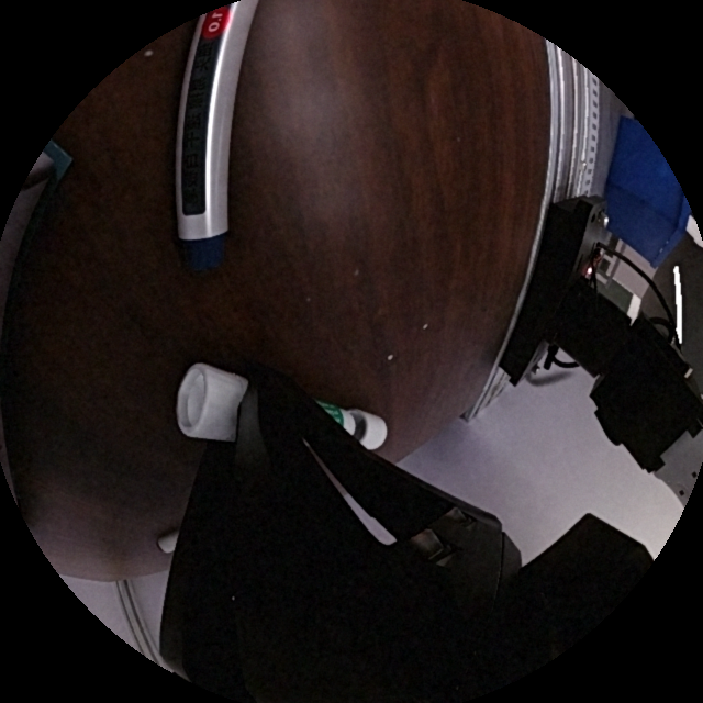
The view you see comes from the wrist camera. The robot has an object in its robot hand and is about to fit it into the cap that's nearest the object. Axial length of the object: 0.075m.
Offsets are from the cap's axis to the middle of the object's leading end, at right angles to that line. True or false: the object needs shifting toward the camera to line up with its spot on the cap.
True
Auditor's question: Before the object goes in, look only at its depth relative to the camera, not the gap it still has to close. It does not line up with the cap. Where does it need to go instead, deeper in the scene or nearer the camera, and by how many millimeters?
Nearer the camera, 2 mm
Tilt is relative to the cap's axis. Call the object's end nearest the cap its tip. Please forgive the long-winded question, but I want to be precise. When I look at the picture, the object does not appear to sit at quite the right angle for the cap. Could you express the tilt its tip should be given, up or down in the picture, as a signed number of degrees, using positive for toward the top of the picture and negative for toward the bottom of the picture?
-2.5°
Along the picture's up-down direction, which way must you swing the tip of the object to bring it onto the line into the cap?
Downward
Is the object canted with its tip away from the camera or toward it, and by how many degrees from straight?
Tip away from the camera, 4.2°
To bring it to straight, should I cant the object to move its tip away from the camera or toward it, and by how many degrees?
Tip toward the camera, 4.2°
